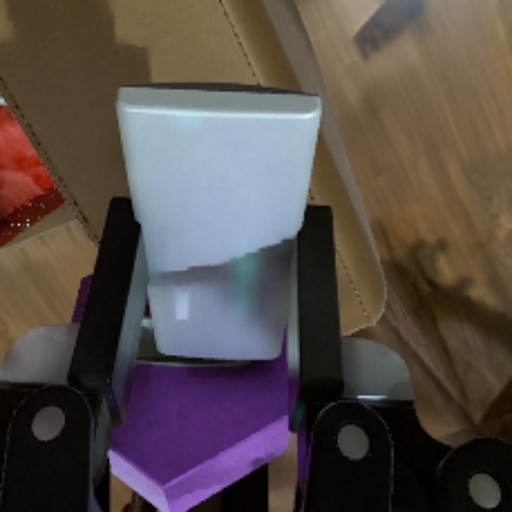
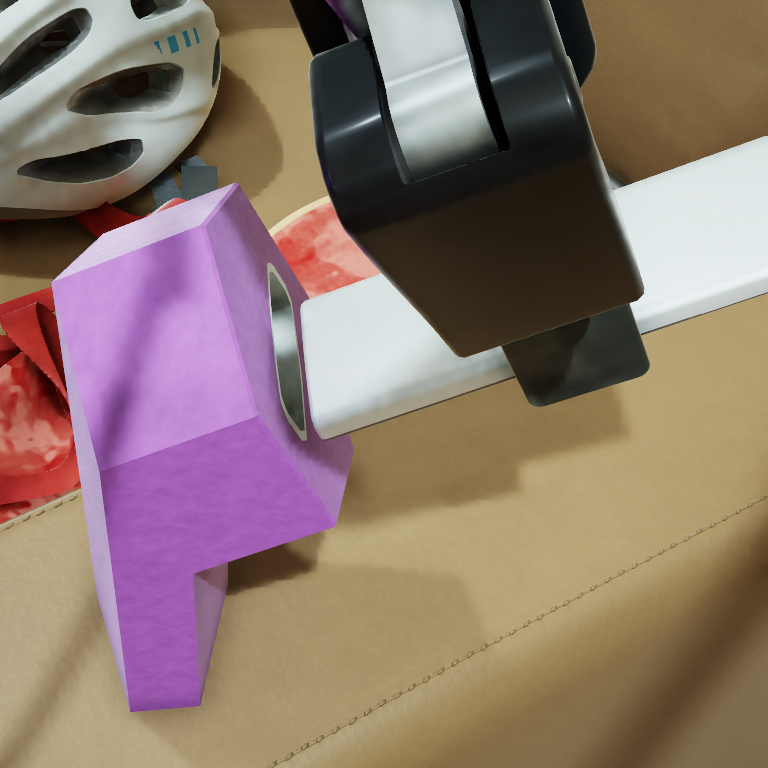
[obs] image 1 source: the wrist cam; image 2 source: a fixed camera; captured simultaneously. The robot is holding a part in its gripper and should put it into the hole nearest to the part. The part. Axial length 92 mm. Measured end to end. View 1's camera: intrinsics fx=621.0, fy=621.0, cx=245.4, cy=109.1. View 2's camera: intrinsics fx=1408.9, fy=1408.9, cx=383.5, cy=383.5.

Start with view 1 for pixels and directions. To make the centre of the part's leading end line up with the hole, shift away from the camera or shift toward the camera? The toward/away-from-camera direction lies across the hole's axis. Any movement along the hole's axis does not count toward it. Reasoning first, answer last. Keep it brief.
View 1: leading end at [219, 346], hole at [179, 340]
View 2: leading end at [310, 370], hole at [286, 348]
Let g be the gap along the axis, d the offset away from view 1's camera, and s the offset to the right in view 1
s ≈ 10.3 mm
In view 1 it looks -3.2 mm out along the axis: 0.42 g + 0.91 d - 0.06 s = -3.2
In view 2 it looks 2.7 mm out along the axis: 0.97 g + 0.2 d - 0.14 s = 2.7
Solving: g = 5.4 mm, d = -5.3 mm
=> Away
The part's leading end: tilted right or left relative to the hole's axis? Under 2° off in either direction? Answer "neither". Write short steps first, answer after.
Leading end at [219, 346]
50 mm back along its center line: [218, 241]
If it were straight, that would be at [215, 241]
The difference has a component of 2.7 px right
At about 4.88 px/mm, that's 2.7 / 4.88 = 0.6 mm
Its rear end leans asin(0.6 / 50) = 1° that way, so its leading end points left
=> neither
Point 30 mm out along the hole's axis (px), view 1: [172, 285]
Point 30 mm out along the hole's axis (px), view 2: [431, 296]
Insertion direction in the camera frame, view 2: [-0.93, 0.32, 0.19]
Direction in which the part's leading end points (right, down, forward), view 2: [-0.93, 0.32, 0.20]
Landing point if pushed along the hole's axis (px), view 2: [283, 380]
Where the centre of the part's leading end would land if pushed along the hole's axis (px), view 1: [219, 354]
